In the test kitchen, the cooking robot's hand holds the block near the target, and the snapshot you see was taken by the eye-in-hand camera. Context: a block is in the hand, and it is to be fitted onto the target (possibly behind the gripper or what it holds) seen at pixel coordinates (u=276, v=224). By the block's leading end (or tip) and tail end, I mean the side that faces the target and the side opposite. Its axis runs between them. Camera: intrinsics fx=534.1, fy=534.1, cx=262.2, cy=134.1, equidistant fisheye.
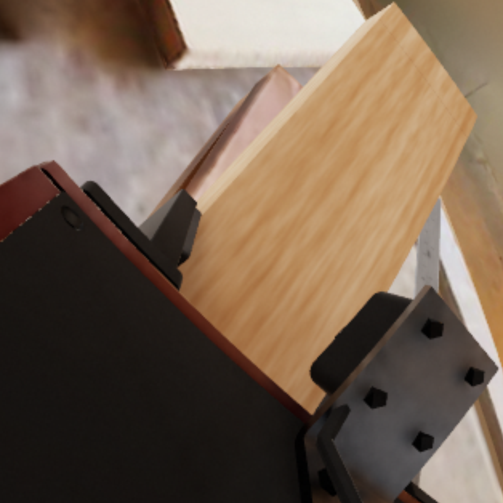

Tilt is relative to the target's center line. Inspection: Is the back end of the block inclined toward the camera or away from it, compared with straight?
The back end is inclined 8° toward the camera.

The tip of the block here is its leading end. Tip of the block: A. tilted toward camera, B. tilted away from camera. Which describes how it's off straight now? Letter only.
B

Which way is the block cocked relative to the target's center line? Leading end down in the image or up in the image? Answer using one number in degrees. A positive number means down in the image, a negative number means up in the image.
-7

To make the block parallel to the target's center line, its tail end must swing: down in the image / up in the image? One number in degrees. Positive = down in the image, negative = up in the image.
-7

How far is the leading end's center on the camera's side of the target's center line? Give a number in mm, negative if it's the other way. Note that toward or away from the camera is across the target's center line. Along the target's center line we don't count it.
1.0

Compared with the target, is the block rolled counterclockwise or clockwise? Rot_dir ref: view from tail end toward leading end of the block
Clockwise

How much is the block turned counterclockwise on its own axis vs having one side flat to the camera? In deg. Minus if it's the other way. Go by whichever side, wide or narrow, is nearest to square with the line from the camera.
29
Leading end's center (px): (317, 202)
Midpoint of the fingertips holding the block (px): (248, 316)
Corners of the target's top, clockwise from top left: (278, 62), (376, 155), (272, 440), (105, 333)
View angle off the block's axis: 40 degrees
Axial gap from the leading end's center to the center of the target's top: 29.1 mm
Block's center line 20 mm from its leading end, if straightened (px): (350, 184)
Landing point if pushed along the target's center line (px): (274, 224)
